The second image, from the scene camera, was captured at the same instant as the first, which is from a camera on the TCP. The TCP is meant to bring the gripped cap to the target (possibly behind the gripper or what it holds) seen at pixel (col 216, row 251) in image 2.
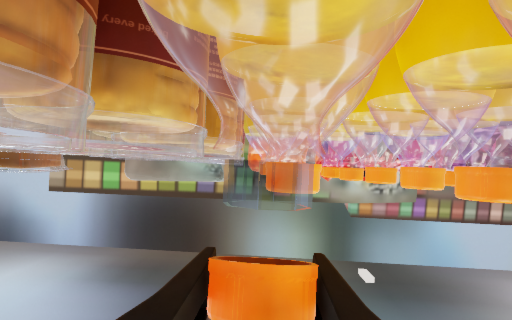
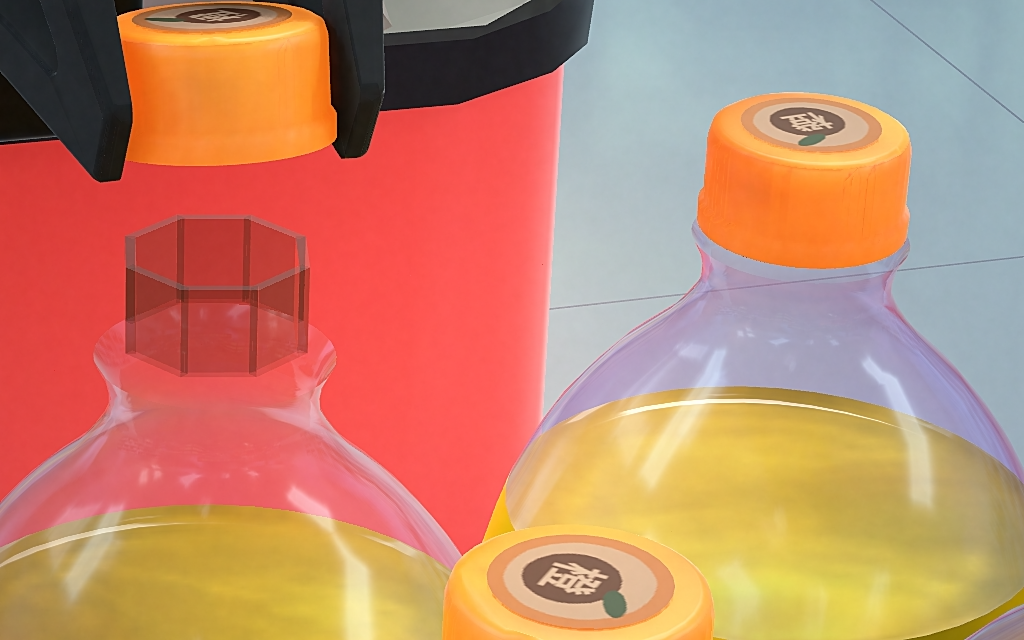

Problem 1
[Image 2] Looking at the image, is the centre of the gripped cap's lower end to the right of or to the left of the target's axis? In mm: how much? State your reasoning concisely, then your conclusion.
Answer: Leading end at (217, 139), target at (216, 251)
Gap along the axis ≈ 16.0 mm
Pushed straight on, it lands at (215, 249)
Its miss has a component of 1.2 px to the left
Scale that way ≈ 7.49 px/mm
Offset = 1.2 / 7.49 = 0.2 mm
So: 0.2 mm left
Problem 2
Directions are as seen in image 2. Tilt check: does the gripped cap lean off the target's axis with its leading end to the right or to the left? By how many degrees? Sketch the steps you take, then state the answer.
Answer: Leading end at (217, 139)
10 mm back along its center line: (214, 65)
If it were straight, that would be at (218, 69)
The difference has a component of 4.5 px to the left
At about 7.66 px/mm, that's 4.5 / 7.66 = 0.6 mm
Its back end leans asin(0.6 / 10) = 3° that way, so its leading end points to the right
So: 3° right
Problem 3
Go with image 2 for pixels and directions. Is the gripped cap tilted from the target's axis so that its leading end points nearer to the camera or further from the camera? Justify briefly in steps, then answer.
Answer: Leading end at (217, 139)
10 mm back along its center line: (214, 65)
If it were straight, that would be at (218, 69)
The difference has a component of 5.2 px further from the camera
At about 2.8 px/mm, that's 5.2 / 2.8 = 1.9 mm
Its back end leans asin(1.9 / 10) = 11° that way, so its leading end points nearer to the camera
So: nearer
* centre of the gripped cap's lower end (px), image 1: (263, 260)
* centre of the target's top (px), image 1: (266, 205)
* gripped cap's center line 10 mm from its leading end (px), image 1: (261, 297)
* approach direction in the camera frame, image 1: [0.05, -1.00, 0.02]
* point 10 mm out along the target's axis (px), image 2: (218, 183)
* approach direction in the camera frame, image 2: [-0.05, 0.90, 0.43]
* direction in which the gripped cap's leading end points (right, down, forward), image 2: [0.02, 0.97, 0.26]
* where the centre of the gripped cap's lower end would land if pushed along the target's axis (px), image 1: (266, 205)
